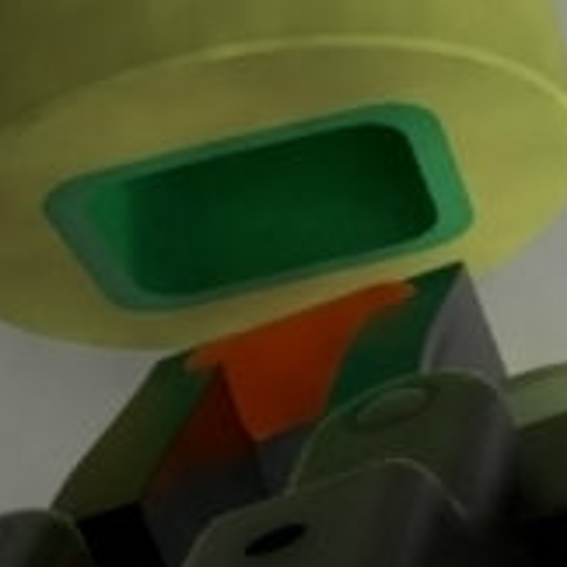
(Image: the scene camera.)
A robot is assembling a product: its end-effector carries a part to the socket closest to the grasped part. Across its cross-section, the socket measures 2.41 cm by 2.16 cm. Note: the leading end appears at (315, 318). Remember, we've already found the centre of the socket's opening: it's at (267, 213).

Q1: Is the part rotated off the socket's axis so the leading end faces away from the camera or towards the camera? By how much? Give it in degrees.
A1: 14° towards
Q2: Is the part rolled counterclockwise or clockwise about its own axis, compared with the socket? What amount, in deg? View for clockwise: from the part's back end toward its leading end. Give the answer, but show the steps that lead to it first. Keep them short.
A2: Across its leading end, its midline runs from (205, 357) to (427, 278)
Matched to the socket, that would run from (200, 355) to (430, 280)
So it's rolled about 8° counterclockwise
Final answer: 8° counterclockwise
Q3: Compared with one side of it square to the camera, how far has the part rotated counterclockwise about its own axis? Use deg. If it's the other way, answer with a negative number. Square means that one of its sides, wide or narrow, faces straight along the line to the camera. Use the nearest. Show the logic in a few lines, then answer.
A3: Across its leading end, its midline runs from (205, 357) to (427, 278)
Square to the camera, that would run from (198, 354) to (430, 282)
So it's rolled about 14° counterclockwise
Final answer: 14
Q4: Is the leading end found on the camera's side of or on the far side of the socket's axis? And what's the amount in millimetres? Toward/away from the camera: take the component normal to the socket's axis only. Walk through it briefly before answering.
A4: Leading end at (315, 318), socket at (267, 213)
Gap along the axis ≈ 7.5 mm
Pushed straight in, it lands at (300, 228)
Its miss has a component of 20.5 px away from the camera
Scale that way ≈ 5.78 px/mm
Offset = 20.5 / 5.78 = 3.5 mm
Final answer: 3.5 mm to the far side
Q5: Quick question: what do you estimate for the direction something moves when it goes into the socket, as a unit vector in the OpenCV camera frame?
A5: [-0.20, -0.86, 0.47]
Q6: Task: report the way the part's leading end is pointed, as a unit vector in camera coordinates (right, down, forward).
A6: [-0.30, -0.92, 0.23]
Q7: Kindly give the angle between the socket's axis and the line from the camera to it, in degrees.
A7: 64
